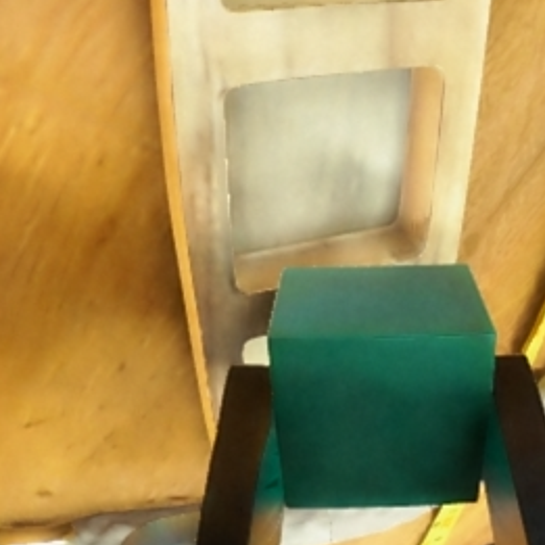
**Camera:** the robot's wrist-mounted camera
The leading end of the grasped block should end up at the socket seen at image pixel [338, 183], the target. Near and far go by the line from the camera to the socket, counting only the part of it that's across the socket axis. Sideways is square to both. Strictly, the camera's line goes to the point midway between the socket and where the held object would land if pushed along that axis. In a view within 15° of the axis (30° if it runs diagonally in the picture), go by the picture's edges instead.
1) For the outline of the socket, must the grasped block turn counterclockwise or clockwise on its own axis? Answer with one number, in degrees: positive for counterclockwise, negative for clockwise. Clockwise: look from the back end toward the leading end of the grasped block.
-1
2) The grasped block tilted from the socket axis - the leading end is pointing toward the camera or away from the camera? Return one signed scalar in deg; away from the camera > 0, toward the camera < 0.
23
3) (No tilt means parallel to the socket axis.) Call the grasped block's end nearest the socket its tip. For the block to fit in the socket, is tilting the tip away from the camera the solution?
No
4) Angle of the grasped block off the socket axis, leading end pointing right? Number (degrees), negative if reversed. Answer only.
13
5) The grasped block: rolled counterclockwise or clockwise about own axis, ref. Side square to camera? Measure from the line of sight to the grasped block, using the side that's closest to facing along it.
clockwise
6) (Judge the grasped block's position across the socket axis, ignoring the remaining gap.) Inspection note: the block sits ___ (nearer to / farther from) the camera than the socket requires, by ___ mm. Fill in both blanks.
Farther from, 25.2 mm
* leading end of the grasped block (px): (377, 349)
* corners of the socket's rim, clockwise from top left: (222, 87), (447, 63), (424, 255), (235, 296)
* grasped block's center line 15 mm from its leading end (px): (380, 398)
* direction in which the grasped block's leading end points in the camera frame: [0.01, -0.34, 0.94]
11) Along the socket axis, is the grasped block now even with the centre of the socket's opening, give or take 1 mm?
no
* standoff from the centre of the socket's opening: 13.8 mm
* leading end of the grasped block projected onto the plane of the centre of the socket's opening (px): (347, 303)
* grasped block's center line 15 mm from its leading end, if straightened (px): (414, 408)
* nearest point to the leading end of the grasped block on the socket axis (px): (371, 225)
